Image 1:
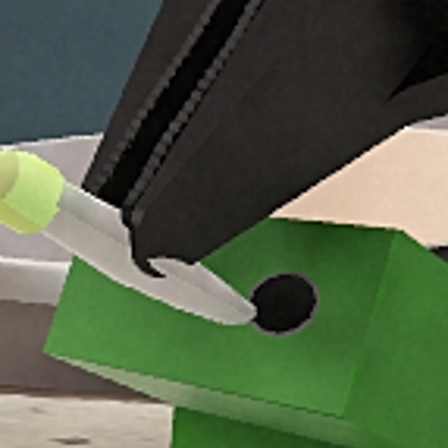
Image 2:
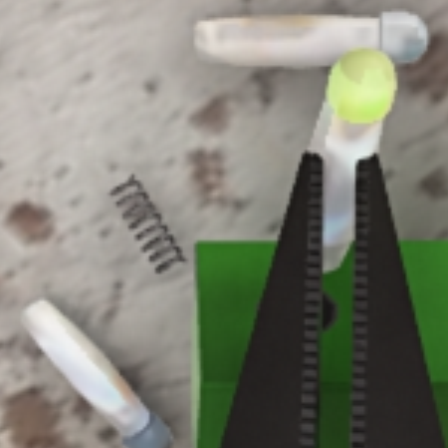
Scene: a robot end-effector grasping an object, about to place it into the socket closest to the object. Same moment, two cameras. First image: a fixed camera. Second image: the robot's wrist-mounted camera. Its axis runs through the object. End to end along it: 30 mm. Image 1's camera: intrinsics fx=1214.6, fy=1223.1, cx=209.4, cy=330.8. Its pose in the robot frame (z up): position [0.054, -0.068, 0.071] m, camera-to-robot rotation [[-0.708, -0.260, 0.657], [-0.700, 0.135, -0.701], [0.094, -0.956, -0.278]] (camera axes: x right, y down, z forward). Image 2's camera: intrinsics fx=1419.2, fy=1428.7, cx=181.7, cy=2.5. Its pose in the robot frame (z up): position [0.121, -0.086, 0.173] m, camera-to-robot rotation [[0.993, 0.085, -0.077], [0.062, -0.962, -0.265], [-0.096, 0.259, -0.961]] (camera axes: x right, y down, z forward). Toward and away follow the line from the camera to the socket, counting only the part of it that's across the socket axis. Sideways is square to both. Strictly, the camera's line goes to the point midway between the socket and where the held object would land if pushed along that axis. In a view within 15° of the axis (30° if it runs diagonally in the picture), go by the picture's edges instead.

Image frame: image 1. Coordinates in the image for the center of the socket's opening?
(281, 303)
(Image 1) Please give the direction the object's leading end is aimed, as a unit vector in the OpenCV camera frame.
[0.63, 0.35, 0.70]
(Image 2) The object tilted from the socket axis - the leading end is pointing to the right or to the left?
Left
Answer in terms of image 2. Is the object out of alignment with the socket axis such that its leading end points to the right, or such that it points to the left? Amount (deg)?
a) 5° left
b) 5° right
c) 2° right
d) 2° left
a
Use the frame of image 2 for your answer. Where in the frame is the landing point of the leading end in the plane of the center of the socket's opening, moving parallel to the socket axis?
(310, 290)
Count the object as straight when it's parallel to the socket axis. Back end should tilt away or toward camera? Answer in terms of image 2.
away
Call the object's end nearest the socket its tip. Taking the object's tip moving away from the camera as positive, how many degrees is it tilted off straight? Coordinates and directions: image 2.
2°
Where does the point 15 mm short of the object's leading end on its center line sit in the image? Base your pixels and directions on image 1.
(126, 249)
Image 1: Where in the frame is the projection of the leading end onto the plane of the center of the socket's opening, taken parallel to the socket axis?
(260, 327)
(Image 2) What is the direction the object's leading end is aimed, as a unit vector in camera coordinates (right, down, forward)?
[-0.09, 0.72, 0.69]
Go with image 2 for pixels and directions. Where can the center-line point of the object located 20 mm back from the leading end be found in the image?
(346, 135)
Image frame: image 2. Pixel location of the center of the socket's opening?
(297, 311)
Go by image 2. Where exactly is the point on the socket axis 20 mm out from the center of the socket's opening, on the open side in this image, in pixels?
(312, 175)
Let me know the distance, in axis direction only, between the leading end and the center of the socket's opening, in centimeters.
0.37
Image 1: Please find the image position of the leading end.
(237, 315)
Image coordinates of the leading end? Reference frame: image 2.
(313, 267)
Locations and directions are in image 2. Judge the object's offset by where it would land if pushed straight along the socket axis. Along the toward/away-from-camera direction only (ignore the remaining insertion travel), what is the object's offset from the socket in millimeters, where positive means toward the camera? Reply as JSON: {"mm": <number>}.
{"mm": -2.8}
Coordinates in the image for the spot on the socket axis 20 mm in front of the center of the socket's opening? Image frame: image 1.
(145, 226)
